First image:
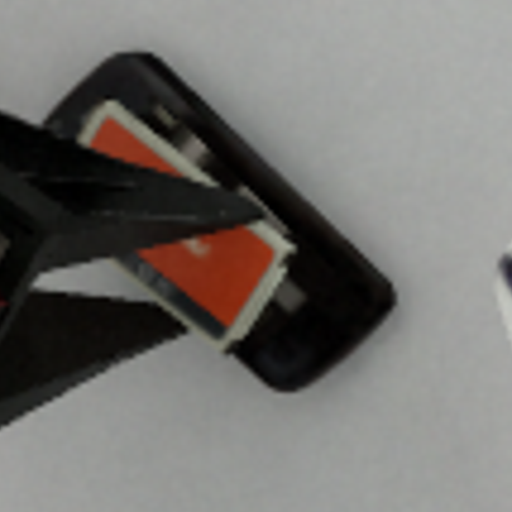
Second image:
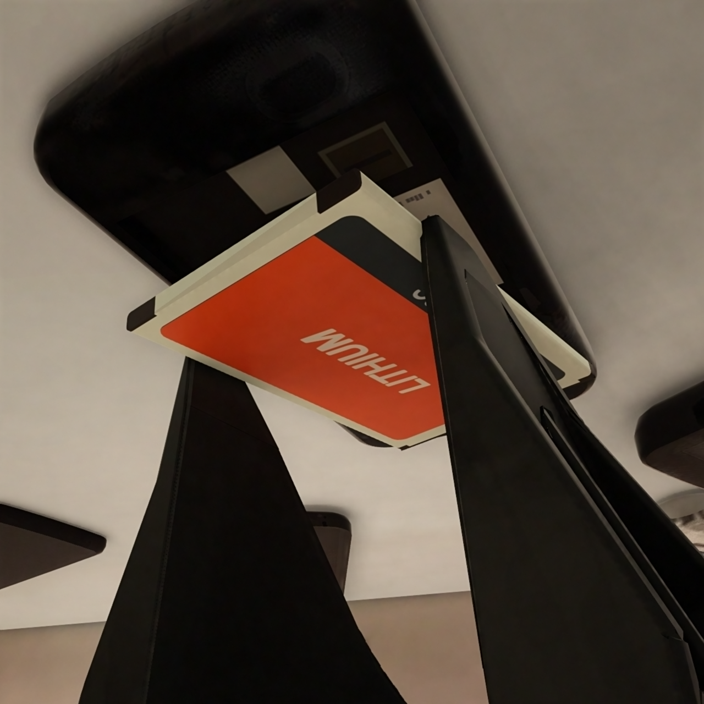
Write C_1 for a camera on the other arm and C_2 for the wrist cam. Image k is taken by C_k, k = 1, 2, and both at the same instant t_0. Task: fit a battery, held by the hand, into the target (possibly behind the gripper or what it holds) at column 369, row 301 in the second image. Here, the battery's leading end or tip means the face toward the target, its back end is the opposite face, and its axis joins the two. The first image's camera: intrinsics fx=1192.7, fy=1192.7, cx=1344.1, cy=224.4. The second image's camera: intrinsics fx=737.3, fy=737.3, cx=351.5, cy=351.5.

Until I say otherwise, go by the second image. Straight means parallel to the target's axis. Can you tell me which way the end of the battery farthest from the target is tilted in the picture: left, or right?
Right

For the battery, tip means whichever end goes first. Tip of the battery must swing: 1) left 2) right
2

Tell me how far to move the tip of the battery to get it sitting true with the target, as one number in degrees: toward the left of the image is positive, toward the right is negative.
-3°

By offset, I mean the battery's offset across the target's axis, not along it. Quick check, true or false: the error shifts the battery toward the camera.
False

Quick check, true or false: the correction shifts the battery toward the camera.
True

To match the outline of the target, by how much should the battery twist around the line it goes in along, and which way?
Clockwise, 10°.

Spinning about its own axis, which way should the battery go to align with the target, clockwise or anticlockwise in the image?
It should go clockwise.

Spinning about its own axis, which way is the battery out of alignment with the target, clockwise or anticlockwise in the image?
It's out anticlockwise.

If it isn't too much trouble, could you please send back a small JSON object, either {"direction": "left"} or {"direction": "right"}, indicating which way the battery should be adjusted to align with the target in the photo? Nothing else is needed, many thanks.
{"direction": "left"}

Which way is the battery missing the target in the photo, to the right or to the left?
It's missing it to the right.

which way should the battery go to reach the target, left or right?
left

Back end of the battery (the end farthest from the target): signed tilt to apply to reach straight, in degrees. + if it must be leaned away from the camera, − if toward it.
-4°

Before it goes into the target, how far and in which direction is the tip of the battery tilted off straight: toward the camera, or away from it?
4° toward the camera

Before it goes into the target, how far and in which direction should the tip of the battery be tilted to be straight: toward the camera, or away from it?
4° away from the camera
